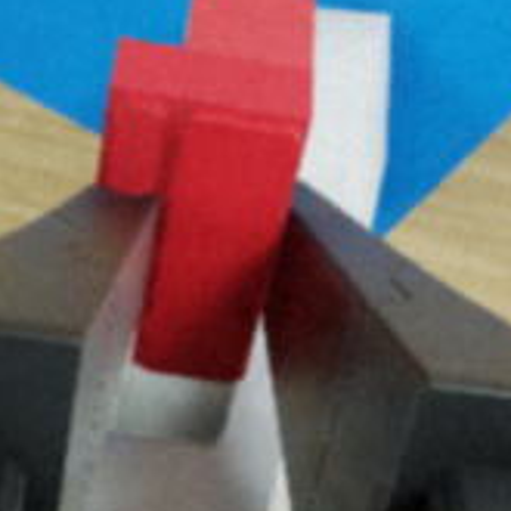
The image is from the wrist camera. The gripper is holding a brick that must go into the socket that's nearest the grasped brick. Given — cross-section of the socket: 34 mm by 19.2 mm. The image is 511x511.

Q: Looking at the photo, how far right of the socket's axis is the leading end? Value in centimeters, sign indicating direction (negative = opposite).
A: 0.25
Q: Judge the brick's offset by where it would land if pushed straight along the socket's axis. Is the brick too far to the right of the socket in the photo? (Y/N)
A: Y
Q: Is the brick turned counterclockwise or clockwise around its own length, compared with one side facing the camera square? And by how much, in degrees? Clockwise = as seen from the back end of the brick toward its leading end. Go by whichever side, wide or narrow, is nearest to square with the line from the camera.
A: 4 deg counterclockwise
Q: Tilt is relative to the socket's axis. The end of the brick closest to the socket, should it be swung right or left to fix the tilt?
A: It should be swung right.
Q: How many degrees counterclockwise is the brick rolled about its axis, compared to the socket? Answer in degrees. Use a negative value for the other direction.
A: 9
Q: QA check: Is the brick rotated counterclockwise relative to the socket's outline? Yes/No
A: Yes
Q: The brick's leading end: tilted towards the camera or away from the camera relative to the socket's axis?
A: Away
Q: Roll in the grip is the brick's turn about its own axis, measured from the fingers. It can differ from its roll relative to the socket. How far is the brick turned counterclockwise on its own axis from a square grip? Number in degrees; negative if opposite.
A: -2
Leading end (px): (195,302)
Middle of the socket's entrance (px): (182,348)
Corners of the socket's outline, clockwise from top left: (150,261), (267,276), (219,447), (88,428)
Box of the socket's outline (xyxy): [88, 261, 267, 447]
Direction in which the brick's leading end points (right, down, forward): [-0.19, 0.74, 0.64]
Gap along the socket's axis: 1.05 cm
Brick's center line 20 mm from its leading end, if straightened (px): (185,200)
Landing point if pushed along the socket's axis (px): (199,350)
